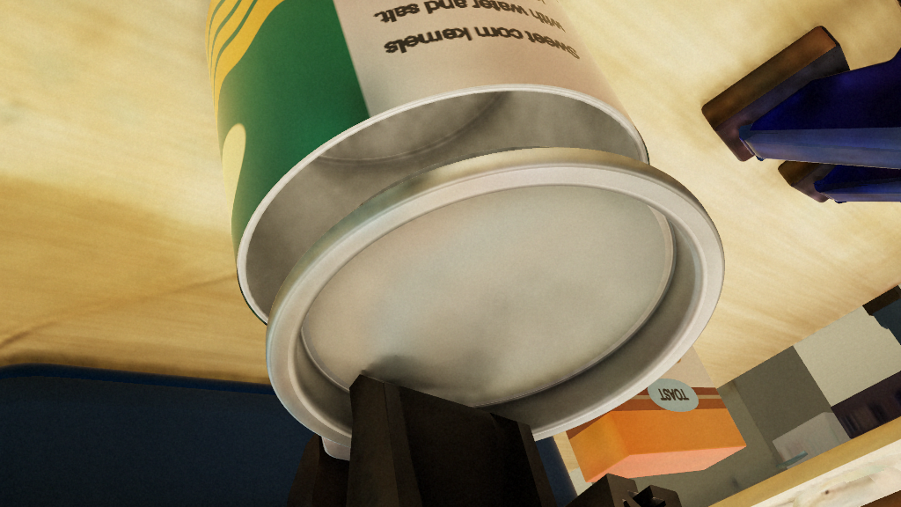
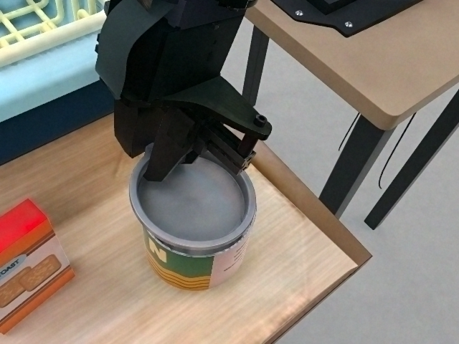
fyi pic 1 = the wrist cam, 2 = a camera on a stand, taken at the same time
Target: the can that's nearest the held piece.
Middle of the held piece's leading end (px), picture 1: (489, 297)
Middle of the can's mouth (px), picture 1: (453, 247)
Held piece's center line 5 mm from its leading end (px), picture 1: (496, 323)
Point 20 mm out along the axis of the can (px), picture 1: (493, 361)
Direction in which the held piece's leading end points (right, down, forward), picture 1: [-0.20, -0.72, 0.67]
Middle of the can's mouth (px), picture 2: (198, 203)
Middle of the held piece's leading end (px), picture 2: (191, 199)
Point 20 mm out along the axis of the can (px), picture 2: (200, 183)
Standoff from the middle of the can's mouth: 8.0 mm
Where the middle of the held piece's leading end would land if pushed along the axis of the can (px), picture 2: (191, 207)
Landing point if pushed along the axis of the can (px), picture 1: (473, 255)

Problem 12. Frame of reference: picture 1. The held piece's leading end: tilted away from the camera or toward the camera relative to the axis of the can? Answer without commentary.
Away

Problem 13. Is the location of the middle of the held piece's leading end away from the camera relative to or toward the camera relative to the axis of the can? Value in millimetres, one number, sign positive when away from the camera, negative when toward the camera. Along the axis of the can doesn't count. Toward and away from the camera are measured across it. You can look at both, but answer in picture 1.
+4.2

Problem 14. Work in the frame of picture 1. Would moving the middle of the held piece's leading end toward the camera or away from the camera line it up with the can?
Toward

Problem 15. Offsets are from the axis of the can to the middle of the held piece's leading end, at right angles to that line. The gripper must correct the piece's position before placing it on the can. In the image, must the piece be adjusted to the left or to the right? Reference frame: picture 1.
To the left

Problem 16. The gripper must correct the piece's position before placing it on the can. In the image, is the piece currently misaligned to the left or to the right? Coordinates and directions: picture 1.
To the right

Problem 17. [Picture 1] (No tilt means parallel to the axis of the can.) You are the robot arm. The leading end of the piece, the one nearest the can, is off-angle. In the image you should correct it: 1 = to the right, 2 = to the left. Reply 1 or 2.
2

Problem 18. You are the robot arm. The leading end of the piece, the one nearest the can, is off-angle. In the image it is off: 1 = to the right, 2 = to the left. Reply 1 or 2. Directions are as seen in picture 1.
1
